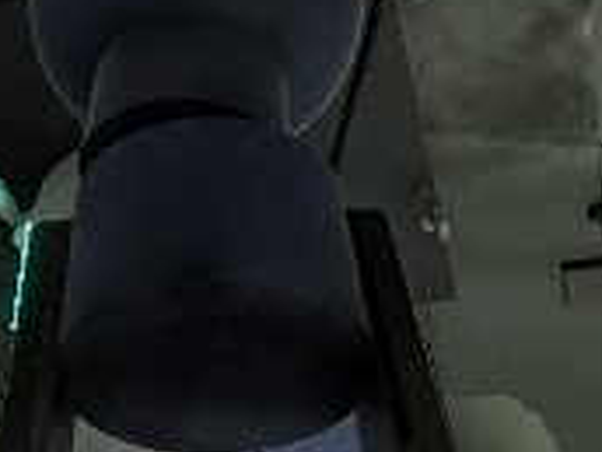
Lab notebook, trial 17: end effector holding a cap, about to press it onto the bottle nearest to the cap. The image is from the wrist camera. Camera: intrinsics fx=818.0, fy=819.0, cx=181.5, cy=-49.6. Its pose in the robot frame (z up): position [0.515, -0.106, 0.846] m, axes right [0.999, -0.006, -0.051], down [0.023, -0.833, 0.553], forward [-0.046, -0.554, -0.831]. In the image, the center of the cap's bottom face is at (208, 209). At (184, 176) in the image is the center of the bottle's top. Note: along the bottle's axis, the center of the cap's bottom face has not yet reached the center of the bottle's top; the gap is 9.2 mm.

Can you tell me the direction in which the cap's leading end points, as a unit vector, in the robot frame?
[-0.06, 0.00, -1.00]

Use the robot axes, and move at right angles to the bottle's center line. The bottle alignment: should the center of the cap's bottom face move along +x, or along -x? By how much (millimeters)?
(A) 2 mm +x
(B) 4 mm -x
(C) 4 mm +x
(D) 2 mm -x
B

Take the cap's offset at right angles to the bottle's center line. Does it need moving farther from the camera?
Yes.

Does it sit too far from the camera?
No.

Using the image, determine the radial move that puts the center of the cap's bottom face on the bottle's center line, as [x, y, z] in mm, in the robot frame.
[-4.3, -3.3, 0.0]

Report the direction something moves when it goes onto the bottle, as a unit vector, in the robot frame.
[0.00, 0.00, -1.00]

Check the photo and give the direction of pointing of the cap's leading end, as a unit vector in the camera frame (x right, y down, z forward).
[-0.01, -0.56, 0.83]

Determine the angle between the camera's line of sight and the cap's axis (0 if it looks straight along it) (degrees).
51

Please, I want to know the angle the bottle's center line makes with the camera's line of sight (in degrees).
49

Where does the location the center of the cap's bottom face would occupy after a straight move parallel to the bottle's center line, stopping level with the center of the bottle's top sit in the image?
(210, 164)

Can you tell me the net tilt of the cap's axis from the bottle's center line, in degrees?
3
